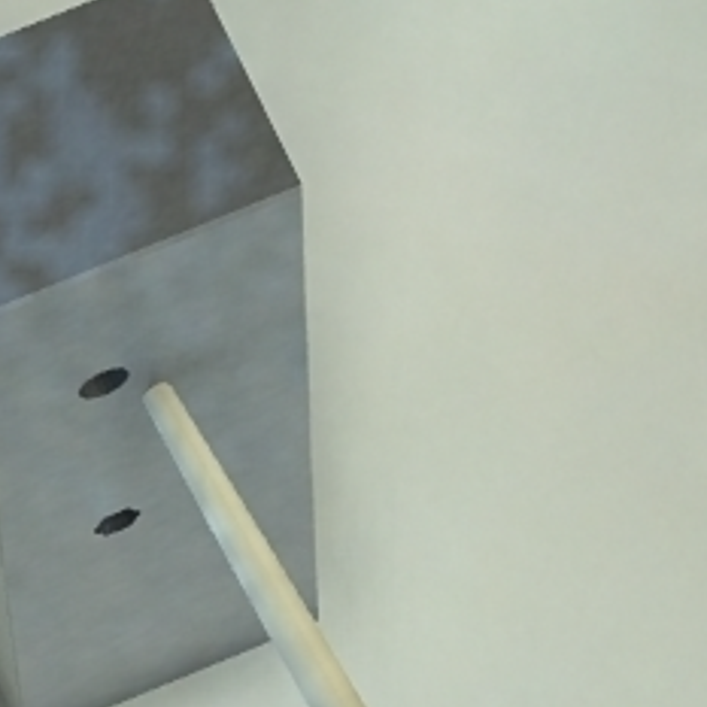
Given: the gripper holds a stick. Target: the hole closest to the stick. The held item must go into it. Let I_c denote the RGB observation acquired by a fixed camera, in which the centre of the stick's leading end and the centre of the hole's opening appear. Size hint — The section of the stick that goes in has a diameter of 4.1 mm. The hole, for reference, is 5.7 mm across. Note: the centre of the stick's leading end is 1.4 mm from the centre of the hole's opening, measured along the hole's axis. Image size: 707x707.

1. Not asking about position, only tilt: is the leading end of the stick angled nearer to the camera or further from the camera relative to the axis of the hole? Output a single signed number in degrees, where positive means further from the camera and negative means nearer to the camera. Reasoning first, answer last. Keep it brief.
Leading end at [155, 390]
30 mm back along its center line: [284, 614]
If it were straight, that would be at [271, 633]
The difference has a component of 9.8 px nearer to the camera
At about 3.61 px/mm, that's 9.8 / 3.61 = 2.7 mm
Its rear end leans asin(2.7 / 30) = 5° that way, so its leading end points further from the camera
Answer: 5
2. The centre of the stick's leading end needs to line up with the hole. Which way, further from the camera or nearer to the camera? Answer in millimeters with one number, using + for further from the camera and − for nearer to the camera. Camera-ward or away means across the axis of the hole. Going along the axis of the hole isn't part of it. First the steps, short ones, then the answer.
Leading end at [155, 390], hole at [103, 383]
Gap along the axis ≈ 1.4 mm
Pushed straight in, it lands at [150, 379]
Its miss has a component of 16.7 px further from the camera
Scale that way ≈ 3.89 px/mm
Offset = 16.7 / 3.89 = 4.3 mm
Answer: -4.3
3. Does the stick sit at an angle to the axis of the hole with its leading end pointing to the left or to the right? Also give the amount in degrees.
Left, 4°
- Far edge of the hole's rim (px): [108, 393]
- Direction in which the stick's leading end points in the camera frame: [-0.43, -0.77, 0.47]
